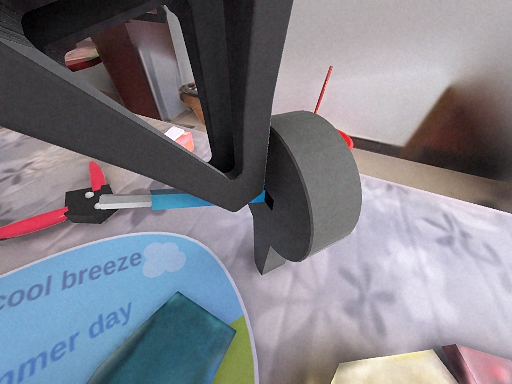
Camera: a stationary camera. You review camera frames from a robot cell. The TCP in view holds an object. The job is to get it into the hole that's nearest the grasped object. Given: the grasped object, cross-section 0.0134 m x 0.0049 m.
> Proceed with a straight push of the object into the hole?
No. Swing the object's rear end 13 degrees down in the image and 12 degrees away from the camera, pivoting on its leading end. Turn it 27 degrees clockwise, as seen from its rear end. Move the object 2 mm down in the image. Then slide it straight in.

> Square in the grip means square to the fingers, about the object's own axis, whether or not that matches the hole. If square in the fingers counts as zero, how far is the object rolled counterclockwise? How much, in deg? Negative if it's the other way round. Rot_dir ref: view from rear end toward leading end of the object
12

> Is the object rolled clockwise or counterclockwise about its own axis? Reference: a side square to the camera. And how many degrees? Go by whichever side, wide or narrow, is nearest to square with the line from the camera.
clockwise, 17 degrees

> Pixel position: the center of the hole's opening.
(263, 193)

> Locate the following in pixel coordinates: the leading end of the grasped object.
(256, 191)

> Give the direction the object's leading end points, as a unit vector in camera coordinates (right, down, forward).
[0.86, -0.06, 0.50]

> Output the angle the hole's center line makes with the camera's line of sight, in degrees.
68 degrees

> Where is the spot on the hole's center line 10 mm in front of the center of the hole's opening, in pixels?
(243, 201)

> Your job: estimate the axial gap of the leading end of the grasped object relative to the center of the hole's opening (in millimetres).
3 mm

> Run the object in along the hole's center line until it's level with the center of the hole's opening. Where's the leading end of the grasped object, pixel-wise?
(263, 189)
